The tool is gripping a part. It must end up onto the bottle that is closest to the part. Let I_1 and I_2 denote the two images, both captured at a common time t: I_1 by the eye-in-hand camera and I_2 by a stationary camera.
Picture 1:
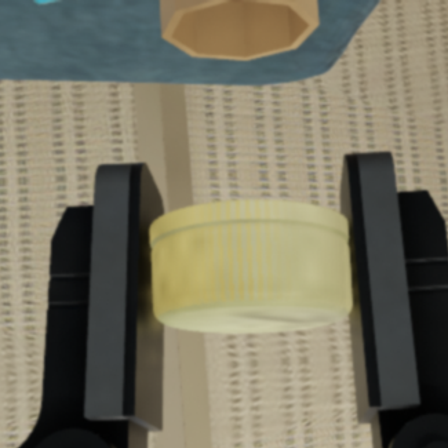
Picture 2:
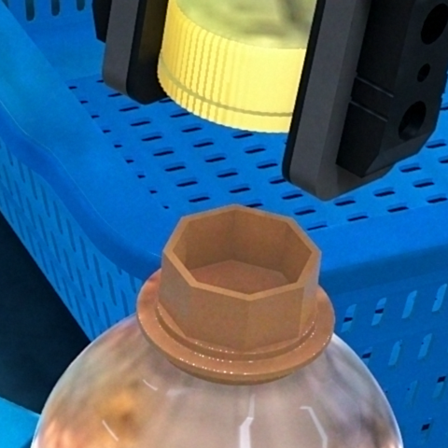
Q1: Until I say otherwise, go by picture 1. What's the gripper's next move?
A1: Tilt the part's tail end 5° away from the camera, pivoting on its leading end. Then guide it straight on.
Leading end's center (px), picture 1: (249, 228)
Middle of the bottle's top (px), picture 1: (240, 31)
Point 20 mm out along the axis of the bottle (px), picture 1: (247, 153)
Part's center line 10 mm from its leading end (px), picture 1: (251, 292)
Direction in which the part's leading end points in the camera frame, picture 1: [-0.03, -0.97, 0.24]
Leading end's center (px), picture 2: (256, 82)
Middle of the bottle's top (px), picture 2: (242, 250)
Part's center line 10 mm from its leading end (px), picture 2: (264, 24)
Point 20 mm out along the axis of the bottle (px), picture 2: (252, 147)
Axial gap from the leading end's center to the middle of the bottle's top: 31.9 mm
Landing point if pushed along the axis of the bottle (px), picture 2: (241, 250)
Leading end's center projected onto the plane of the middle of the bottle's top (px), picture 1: (238, 31)
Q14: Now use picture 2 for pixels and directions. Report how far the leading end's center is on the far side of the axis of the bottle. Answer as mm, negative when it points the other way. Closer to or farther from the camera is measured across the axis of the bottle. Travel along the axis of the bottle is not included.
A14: +0.1
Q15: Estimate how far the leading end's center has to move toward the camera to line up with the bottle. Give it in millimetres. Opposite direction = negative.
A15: +0.1
